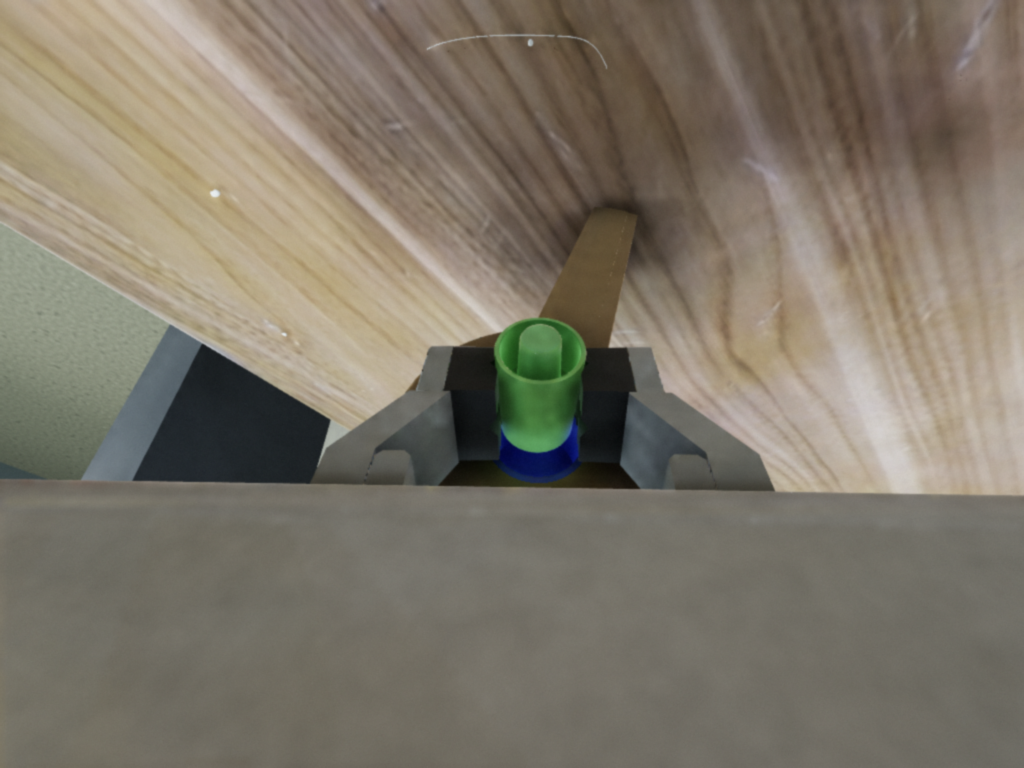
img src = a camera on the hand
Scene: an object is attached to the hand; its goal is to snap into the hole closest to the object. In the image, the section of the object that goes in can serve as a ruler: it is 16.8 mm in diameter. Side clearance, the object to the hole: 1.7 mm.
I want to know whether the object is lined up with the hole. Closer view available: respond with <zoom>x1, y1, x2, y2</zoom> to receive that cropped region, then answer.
<zoom>420, 330, 620, 530</zoom>
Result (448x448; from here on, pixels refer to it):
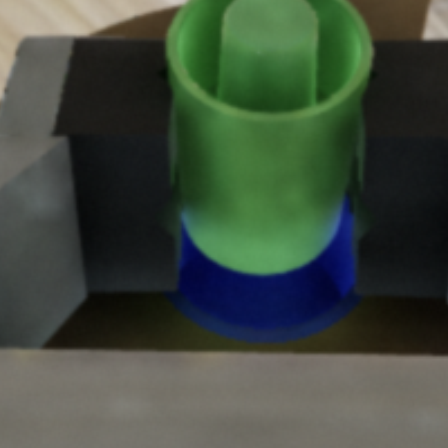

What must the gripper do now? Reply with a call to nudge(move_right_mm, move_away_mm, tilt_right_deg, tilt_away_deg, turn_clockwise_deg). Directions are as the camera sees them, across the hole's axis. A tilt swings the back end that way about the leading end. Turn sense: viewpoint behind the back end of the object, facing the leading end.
nudge(0.4, -2.4, 1, -2, 0)

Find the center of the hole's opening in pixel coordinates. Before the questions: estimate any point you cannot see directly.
(262,237)

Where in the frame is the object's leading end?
(260,208)

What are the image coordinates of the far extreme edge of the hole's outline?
(269,155)

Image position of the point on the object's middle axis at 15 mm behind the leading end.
(265,110)

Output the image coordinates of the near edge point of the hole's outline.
(253,328)

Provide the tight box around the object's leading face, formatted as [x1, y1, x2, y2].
[181, 145, 340, 276]

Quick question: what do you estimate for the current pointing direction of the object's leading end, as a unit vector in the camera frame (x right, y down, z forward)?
[0.00, 0.64, 0.77]

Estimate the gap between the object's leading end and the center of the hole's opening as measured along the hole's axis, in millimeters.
1.4 mm

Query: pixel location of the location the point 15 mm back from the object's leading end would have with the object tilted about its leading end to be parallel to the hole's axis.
(269,114)

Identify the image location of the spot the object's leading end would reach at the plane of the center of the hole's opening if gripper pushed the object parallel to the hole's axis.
(260,216)
